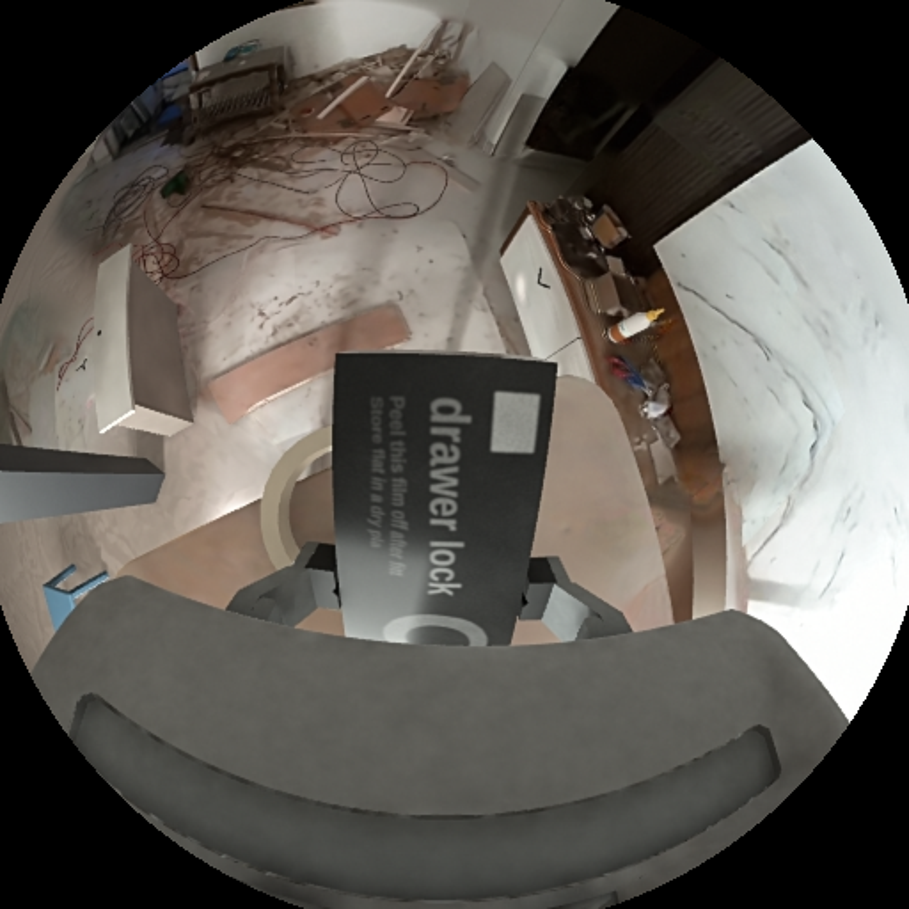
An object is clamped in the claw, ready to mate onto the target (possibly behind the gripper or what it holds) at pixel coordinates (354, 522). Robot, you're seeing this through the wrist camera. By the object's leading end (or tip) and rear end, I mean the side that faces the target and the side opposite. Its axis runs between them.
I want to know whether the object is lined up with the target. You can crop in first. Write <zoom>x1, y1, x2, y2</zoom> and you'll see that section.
<zoom>80, 320, 630, 870</zoom>
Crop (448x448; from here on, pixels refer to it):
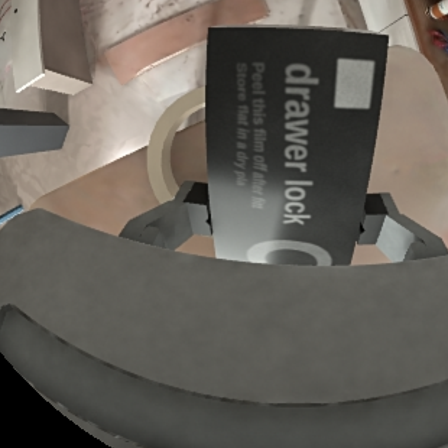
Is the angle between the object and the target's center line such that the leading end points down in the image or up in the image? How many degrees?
24 deg up
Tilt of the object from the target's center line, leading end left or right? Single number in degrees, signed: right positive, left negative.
11
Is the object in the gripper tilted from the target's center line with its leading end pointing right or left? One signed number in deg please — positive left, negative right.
-11
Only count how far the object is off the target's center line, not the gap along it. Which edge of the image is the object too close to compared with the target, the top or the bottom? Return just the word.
bottom
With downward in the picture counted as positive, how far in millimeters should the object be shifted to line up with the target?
-8.7 mm
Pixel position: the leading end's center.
(282, 194)
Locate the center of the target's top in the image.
(223, 165)
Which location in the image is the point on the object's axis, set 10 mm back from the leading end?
(281, 208)
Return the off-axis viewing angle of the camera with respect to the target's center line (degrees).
9
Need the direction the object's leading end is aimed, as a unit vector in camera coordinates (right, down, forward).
[-0.03, -0.35, 0.94]
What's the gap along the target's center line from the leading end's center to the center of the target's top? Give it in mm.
Unclear when looking along the axis: about 21 to 37 mm. A look from the side would settle it.
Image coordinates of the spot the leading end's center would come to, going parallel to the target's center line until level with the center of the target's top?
(272, 179)
